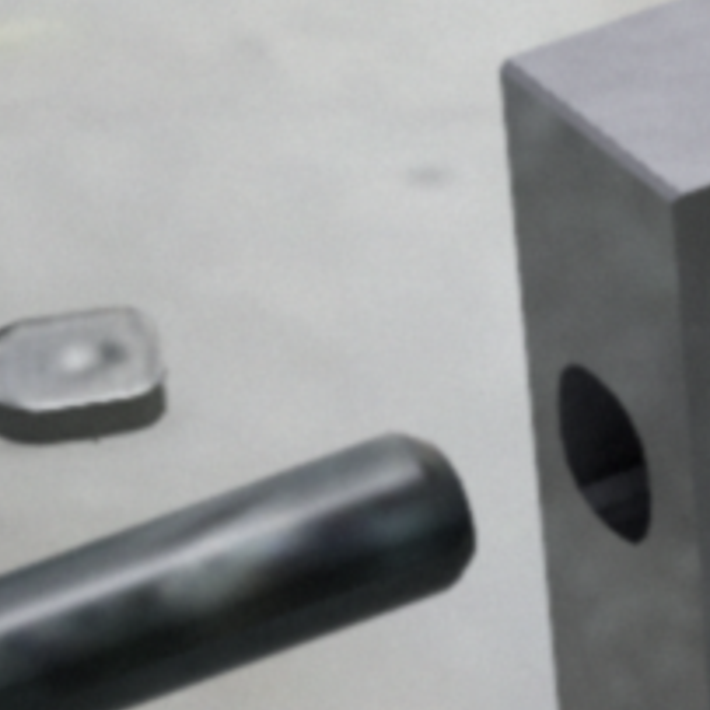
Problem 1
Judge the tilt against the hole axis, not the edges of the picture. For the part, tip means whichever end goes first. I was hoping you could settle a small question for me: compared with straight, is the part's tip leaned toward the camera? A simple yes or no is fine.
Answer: Yes

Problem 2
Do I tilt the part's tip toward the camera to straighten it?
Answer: No.

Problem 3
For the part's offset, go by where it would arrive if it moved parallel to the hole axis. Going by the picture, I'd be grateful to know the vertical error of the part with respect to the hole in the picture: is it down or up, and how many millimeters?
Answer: Up, 0.6 mm

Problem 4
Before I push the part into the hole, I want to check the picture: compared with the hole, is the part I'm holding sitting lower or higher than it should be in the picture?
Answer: higher

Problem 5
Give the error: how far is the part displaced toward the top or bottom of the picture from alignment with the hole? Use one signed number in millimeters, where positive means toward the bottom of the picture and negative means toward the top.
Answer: -0.6 mm
